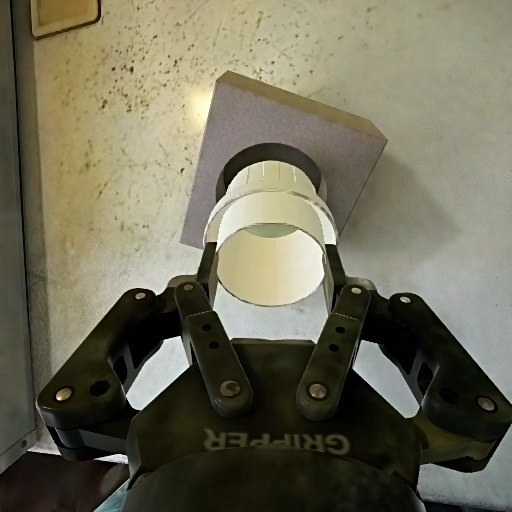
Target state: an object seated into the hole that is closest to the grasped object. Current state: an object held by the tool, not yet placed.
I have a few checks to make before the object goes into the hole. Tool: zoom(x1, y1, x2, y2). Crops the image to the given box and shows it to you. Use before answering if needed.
zoom(150, 60, 370, 280)
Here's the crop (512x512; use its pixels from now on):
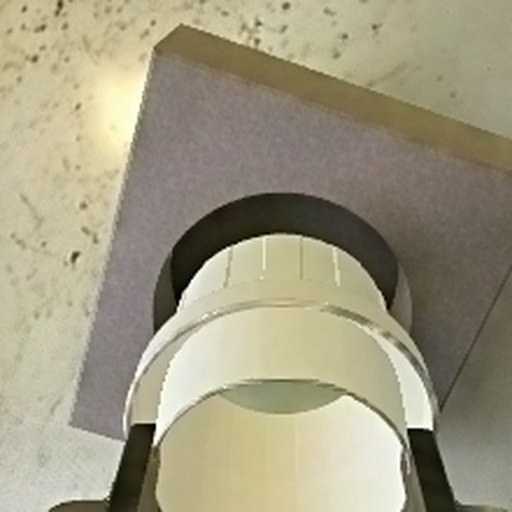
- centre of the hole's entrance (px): (280, 322)
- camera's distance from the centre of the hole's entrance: 24.3 cm
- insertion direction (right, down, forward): [0.06, -0.53, 0.84]
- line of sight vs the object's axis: 32 degrees
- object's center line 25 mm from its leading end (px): (281, 381)
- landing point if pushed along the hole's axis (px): (281, 322)
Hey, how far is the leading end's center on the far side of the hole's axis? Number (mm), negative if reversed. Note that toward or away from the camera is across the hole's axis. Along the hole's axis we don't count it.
0.0
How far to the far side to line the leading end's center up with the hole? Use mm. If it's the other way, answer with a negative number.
0.0
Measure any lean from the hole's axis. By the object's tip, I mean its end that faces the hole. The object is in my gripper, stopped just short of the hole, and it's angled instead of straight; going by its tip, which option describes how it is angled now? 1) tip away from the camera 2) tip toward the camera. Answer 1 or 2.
2
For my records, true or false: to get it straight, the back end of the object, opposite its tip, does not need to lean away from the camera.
True
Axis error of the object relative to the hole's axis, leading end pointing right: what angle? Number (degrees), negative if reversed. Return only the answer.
-2
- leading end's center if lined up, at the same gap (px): (280, 329)
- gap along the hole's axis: 4.7 mm
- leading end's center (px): (281, 329)
